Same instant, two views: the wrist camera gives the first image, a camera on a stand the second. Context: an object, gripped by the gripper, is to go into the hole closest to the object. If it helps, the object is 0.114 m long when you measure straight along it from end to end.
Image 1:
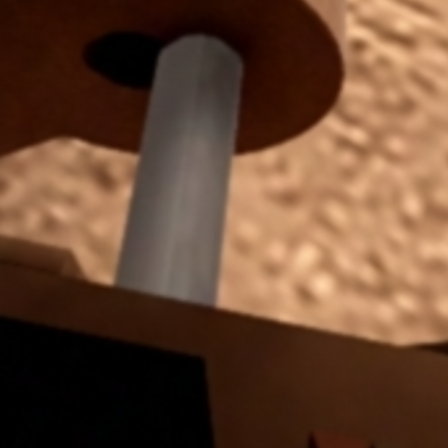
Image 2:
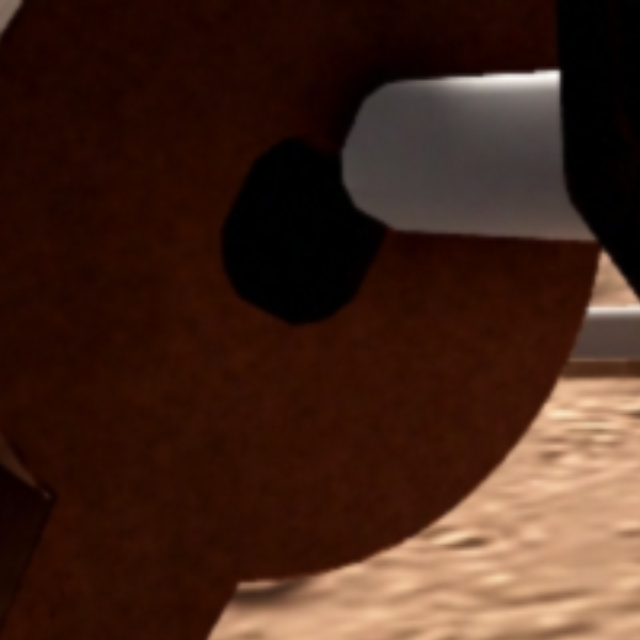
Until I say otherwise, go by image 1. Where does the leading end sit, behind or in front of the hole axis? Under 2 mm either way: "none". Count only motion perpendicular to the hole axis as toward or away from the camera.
In front

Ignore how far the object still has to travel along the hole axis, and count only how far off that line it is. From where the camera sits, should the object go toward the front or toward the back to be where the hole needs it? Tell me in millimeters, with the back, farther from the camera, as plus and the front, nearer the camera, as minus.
+5 mm

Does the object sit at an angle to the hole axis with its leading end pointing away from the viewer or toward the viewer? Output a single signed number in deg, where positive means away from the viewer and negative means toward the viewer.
8

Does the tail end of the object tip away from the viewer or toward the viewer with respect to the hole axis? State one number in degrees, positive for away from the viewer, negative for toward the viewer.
-8

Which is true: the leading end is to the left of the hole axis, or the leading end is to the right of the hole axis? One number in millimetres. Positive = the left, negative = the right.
-10

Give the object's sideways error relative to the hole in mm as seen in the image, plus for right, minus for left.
+10 mm
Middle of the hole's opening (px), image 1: [134, 61]
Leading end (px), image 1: [200, 63]
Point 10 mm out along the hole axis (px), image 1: [120, 123]
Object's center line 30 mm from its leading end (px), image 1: [169, 266]
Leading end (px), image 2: [403, 155]
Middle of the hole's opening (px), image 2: [305, 230]
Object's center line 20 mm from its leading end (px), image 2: [525, 155]
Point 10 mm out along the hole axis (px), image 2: [361, 250]
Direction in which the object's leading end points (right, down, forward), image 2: [-0.47, -0.17, 0.86]
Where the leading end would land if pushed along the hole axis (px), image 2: [398, 154]
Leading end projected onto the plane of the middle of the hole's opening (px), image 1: [201, 57]
